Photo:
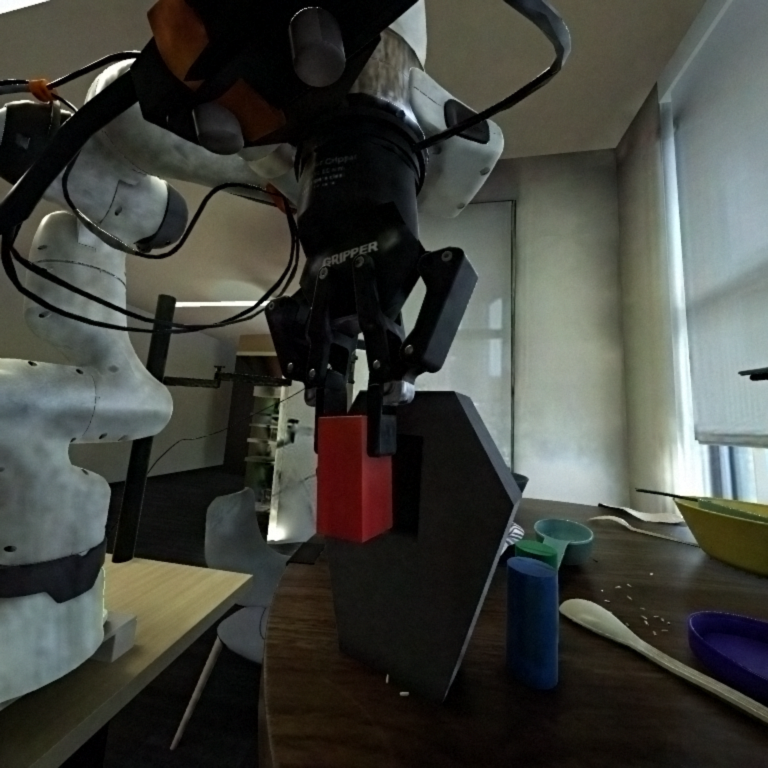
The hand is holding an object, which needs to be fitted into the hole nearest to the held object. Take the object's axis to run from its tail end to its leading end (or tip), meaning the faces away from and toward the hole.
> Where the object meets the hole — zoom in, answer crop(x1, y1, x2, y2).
crop(260, 370, 490, 600)
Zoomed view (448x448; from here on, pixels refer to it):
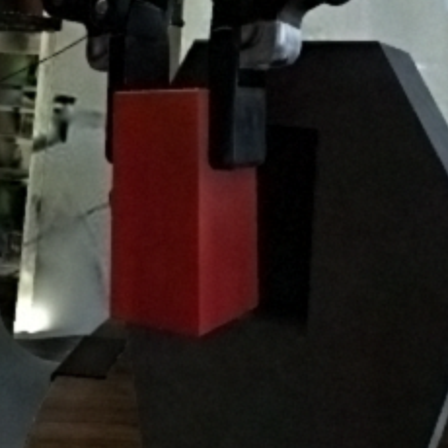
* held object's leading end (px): (214, 193)
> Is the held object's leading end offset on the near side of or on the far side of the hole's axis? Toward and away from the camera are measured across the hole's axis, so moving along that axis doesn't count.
far side
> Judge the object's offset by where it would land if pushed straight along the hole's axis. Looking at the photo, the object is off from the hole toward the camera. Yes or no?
No
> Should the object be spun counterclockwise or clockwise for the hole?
Clockwise
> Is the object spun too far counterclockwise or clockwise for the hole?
Counterclockwise
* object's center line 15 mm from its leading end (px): (184, 199)
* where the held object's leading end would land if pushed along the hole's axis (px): (247, 187)
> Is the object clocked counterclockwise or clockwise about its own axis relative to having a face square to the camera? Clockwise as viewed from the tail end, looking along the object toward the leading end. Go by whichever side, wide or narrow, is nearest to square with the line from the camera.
clockwise
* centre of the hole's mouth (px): (266, 222)
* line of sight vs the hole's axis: 29 degrees
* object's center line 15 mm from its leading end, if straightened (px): (185, 198)
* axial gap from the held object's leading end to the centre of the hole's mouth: 19.6 mm
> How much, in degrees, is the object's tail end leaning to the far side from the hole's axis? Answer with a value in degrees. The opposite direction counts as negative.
1
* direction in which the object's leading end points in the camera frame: [0.52, 0.12, 0.84]
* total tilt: 2 degrees
